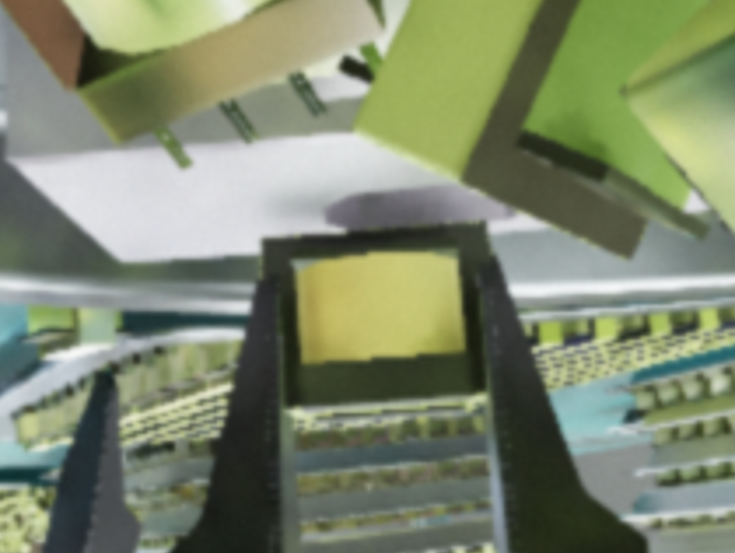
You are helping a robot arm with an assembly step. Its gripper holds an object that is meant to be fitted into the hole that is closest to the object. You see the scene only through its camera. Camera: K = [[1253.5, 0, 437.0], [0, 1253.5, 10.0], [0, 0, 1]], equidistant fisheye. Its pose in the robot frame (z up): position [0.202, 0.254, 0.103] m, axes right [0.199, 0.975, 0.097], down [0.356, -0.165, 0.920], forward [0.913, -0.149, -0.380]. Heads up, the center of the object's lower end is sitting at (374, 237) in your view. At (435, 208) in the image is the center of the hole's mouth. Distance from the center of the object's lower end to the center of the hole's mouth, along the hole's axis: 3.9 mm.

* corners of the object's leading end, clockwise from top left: (259, 237), (487, 219), (484, 236), (268, 252)
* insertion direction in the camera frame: [-0.10, -0.92, 0.38]
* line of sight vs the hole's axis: 77°
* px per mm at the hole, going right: 8.8
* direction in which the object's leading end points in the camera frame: [-0.09, -0.91, 0.40]
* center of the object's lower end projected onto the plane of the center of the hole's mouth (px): (371, 202)
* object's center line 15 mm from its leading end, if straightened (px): (387, 373)
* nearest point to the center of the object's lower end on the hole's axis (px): (438, 241)

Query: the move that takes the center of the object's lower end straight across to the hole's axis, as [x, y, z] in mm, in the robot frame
[6.6, 5.8, 0.0]

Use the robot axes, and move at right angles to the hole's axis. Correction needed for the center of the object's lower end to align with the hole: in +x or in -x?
+x

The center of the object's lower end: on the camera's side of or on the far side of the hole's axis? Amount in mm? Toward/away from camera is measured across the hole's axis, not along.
camera's side, 5.3 mm

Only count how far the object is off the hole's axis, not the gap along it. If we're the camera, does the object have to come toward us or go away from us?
away from us

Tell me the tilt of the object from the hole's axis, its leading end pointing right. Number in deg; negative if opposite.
1

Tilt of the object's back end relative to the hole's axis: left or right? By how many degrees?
left, 1°

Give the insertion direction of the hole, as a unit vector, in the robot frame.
[0.00, 0.00, -1.00]

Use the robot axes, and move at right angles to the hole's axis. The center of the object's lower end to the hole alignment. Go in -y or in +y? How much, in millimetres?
+y, 5.8 mm
